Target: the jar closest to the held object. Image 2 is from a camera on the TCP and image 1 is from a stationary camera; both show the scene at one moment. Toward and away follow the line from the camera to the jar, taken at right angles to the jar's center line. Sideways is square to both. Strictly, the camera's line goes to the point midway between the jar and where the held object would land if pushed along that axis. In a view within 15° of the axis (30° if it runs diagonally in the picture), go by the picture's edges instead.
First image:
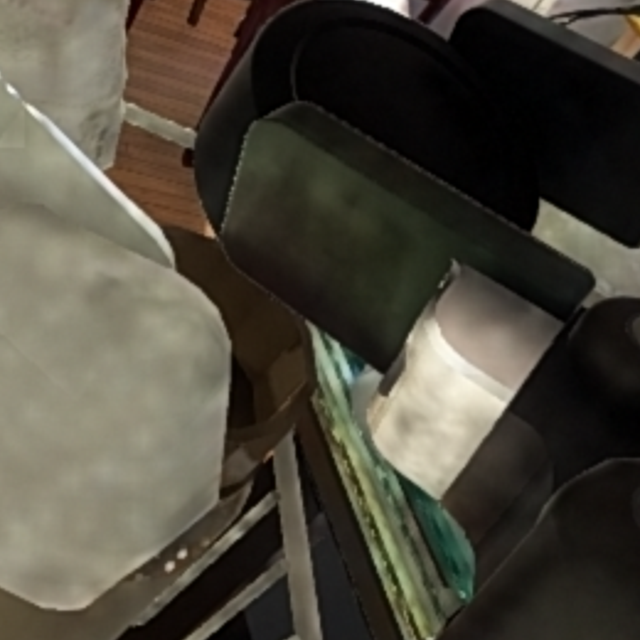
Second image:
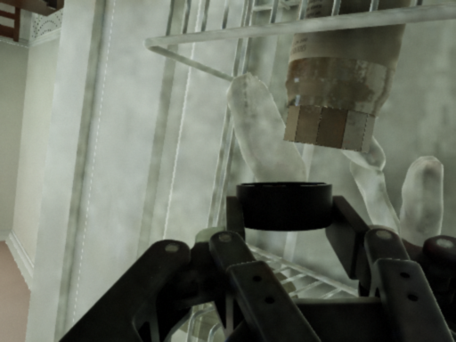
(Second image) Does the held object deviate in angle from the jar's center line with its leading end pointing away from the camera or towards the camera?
away

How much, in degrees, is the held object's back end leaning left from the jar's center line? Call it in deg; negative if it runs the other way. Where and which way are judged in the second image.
-11

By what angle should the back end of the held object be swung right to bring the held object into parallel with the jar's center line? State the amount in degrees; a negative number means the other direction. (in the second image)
-11

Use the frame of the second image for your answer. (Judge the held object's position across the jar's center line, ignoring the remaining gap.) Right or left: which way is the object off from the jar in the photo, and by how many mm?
Left, 15.6 mm

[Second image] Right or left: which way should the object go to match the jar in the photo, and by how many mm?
Right, 15.6 mm

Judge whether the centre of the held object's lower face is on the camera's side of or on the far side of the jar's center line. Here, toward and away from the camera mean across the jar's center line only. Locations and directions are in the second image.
camera's side

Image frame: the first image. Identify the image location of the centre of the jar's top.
(204, 323)

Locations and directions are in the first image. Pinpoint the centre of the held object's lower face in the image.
(331, 198)

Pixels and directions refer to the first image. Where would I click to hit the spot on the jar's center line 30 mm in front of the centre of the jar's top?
(309, 180)

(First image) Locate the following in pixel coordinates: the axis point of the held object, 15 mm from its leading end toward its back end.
(389, 136)

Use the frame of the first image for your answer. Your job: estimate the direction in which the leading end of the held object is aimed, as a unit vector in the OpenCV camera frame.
[-0.40, 0.51, 0.76]

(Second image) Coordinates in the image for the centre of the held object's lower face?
(283, 183)

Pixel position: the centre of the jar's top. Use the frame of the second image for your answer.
(324, 146)

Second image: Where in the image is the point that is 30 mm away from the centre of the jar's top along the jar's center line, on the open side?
(312, 208)

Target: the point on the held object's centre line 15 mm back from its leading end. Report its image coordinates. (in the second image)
(283, 215)

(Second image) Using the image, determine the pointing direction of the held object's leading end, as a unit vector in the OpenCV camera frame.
[-0.02, -1.00, -0.01]

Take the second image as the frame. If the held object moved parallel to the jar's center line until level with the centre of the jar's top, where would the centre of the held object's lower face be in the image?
(290, 141)

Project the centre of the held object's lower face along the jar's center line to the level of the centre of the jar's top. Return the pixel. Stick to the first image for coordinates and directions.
(264, 285)
